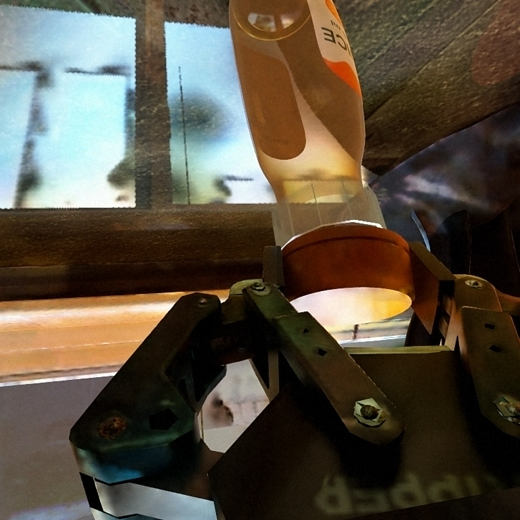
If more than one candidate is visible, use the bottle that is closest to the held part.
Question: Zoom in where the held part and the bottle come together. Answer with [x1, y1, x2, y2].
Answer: [230, 140, 430, 340]
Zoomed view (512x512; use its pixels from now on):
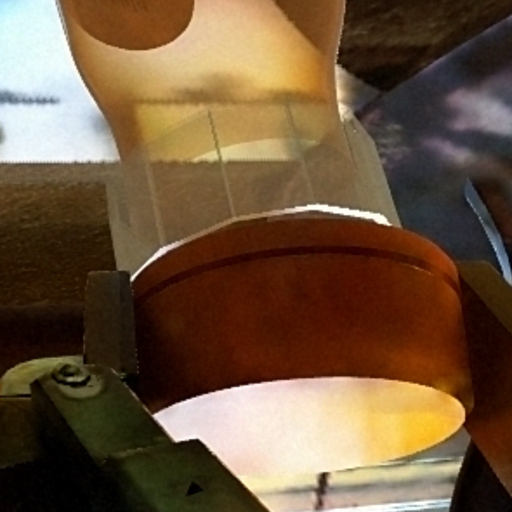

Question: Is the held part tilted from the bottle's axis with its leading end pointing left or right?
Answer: Right

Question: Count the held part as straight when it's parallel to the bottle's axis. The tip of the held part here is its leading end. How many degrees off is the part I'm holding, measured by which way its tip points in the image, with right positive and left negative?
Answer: 7.3°
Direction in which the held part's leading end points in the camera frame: [0.00, -0.90, 0.43]
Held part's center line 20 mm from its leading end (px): [295, 411]
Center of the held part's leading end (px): [284, 296]
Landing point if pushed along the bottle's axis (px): [279, 276]
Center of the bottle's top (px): [261, 282]
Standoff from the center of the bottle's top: 3.8 mm
